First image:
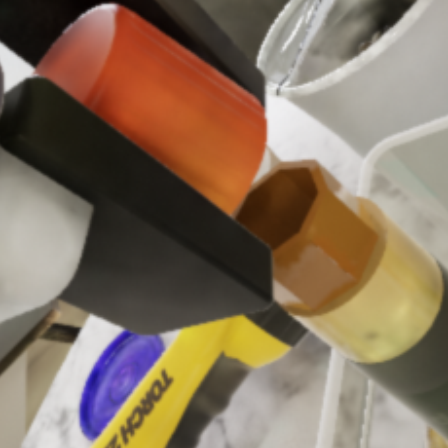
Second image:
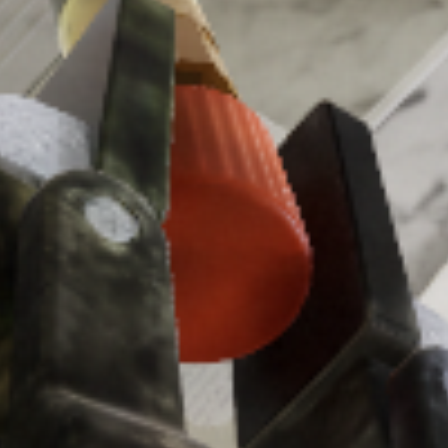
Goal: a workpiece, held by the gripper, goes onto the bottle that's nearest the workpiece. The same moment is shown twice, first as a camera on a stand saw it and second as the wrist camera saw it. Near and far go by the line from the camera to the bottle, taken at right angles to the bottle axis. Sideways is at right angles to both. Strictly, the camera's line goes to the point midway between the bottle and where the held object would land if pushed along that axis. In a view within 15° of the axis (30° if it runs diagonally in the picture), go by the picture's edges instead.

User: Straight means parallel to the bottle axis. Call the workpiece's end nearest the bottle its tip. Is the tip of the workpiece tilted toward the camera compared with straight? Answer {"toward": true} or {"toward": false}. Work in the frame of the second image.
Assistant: {"toward": false}
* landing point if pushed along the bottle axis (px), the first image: [264, 226]
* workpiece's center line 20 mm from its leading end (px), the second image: [194, 285]
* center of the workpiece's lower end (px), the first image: [197, 170]
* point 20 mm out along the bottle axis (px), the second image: [205, 220]
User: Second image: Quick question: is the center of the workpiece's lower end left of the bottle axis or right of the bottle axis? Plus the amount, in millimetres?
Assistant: left, 0.7 mm
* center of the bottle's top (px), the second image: [168, 119]
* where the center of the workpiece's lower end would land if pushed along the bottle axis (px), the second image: [158, 107]
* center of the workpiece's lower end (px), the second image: [181, 170]
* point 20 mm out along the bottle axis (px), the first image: [169, 122]
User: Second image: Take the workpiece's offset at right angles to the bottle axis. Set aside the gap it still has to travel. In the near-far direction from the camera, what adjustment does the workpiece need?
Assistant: Move it farther from the camera.
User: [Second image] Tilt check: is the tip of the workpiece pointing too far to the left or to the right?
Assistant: right
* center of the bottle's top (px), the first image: [271, 211]
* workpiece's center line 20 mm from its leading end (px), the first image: [73, 82]
